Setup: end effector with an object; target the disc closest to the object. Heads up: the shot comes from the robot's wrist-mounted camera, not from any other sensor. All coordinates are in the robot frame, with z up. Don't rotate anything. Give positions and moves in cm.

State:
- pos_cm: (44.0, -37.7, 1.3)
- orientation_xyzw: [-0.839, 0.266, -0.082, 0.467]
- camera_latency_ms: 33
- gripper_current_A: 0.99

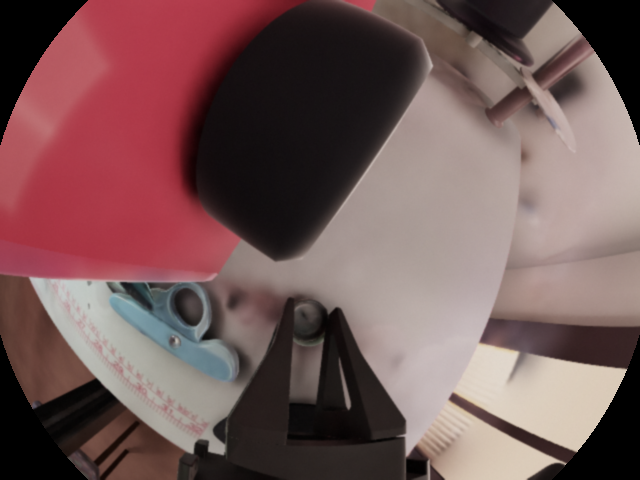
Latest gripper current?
0.99 A

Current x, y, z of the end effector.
(44.0, -37.7, 1.3)
